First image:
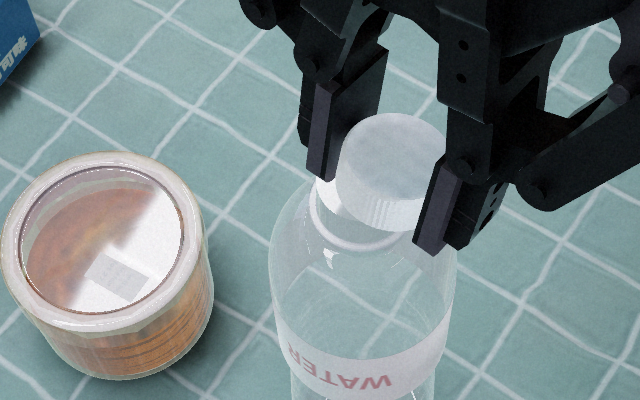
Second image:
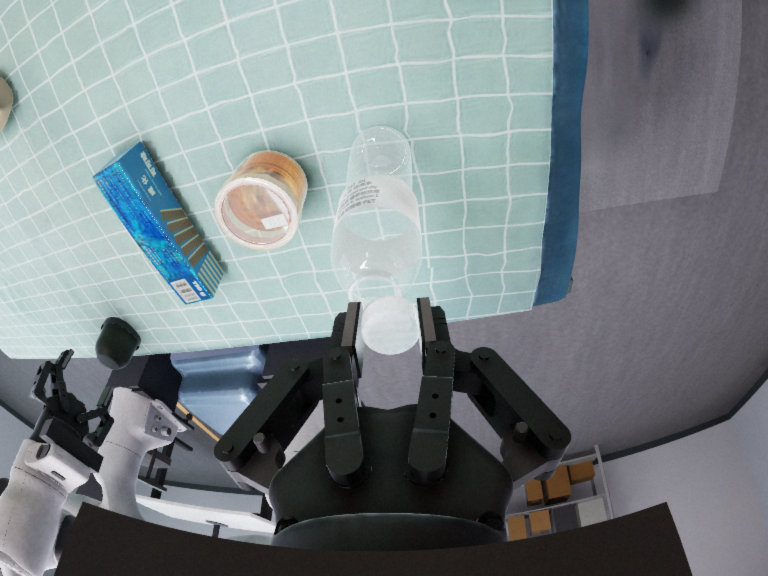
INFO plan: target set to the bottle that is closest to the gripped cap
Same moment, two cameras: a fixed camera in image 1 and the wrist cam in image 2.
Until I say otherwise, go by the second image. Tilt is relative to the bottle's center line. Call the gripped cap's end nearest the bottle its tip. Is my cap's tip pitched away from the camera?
Yes.

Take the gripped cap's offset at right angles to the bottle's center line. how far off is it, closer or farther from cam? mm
closer, 2 mm

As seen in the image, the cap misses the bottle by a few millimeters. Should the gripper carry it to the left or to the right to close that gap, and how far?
To the left, 9 mm
